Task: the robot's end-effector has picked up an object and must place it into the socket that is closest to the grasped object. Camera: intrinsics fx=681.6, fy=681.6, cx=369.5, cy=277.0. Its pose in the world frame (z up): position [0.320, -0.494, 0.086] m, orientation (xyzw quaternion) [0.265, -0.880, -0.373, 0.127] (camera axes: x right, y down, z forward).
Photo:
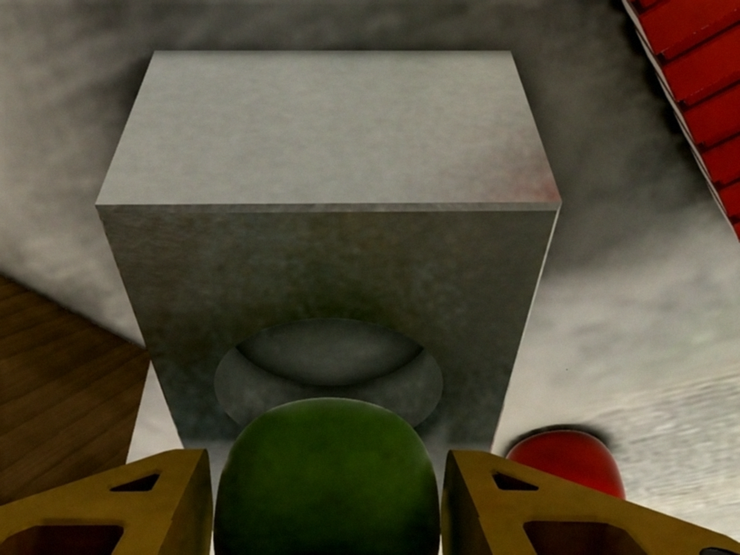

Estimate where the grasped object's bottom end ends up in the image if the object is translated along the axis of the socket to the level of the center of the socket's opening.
[330, 412]
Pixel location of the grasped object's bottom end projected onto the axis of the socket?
[328, 421]
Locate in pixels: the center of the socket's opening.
[329, 391]
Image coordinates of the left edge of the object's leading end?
[237, 441]
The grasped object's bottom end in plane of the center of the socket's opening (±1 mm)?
no
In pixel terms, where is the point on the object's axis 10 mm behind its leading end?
[328, 512]
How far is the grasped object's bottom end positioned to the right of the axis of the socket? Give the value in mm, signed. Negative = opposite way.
0.2
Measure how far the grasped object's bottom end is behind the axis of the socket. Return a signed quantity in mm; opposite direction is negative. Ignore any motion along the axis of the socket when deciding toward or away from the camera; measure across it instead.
5.4
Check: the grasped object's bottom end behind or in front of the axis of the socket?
behind
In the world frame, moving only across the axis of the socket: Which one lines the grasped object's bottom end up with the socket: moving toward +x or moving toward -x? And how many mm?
2.9 mm +x
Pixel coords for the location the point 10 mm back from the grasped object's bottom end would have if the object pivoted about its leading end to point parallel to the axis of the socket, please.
[328, 511]
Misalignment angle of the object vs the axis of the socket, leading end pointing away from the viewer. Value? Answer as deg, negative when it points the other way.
-1
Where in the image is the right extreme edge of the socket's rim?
[442, 392]
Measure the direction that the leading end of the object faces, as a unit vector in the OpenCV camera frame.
[-0.02, -0.74, 0.67]
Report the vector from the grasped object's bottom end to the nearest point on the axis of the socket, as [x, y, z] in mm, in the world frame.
[2.9, -4.5, 0.0]
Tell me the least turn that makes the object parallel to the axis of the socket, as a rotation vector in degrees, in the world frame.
[1, 0, 0]
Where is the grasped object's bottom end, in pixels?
[329, 442]
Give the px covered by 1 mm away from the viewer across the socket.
4.1
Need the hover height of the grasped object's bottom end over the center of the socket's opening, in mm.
4.8
